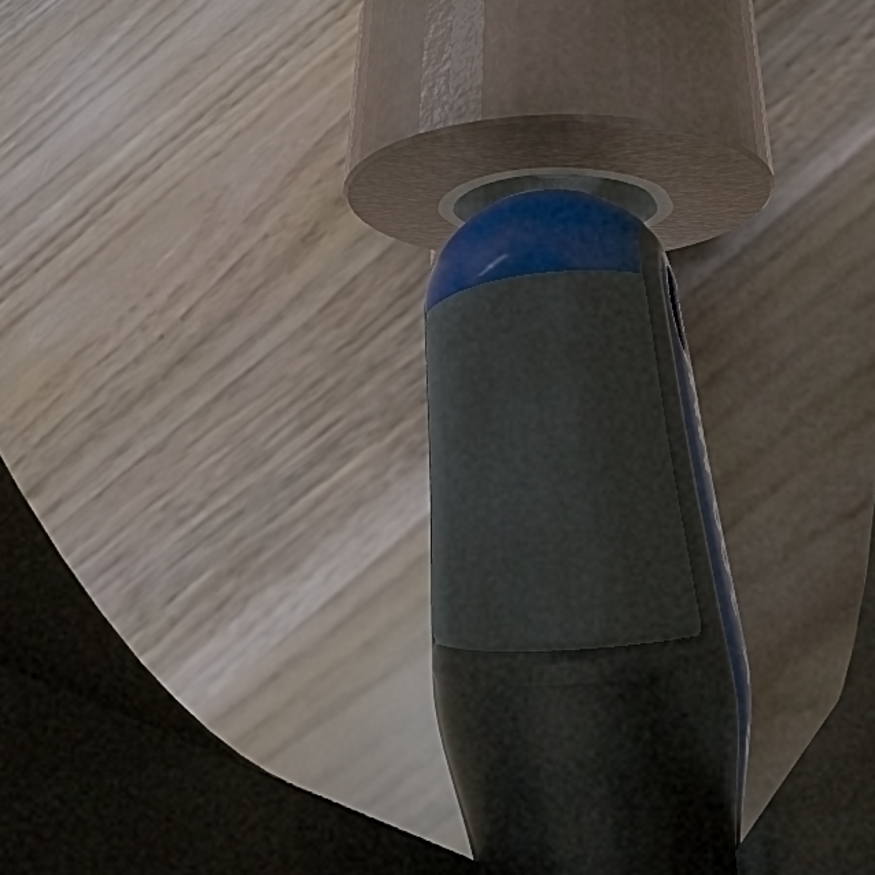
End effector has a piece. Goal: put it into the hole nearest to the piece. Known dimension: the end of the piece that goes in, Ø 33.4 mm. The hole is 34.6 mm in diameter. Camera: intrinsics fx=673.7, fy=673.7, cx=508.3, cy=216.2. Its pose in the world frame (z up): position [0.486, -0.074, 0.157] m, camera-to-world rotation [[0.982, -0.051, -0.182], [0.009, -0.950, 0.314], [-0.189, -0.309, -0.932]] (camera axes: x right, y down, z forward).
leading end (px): (540, 206)
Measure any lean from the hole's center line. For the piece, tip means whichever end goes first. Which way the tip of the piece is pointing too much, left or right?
It points too much to the left.
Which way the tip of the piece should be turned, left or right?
It should be turned to the right.
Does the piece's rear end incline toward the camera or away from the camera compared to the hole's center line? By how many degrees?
toward, 7°
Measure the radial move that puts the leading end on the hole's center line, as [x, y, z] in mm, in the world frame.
[-0.1, 0.0, -18.0]
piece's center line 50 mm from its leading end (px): (581, 602)
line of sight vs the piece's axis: 64°
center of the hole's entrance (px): (554, 211)
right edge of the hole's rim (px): (657, 210)
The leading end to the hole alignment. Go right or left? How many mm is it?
right, 2.3 mm
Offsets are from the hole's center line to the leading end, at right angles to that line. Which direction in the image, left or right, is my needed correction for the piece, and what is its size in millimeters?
Right, 2.3 mm
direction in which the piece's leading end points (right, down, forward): [-0.07, -0.90, 0.42]
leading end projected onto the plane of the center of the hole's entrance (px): (540, 173)
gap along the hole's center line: 5.3 mm
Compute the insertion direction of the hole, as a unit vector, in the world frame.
[0.00, 1.00, 0.00]
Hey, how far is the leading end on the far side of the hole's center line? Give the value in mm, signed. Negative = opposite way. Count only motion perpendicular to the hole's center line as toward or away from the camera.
-17.9
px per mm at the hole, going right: 5.8
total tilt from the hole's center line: 8°
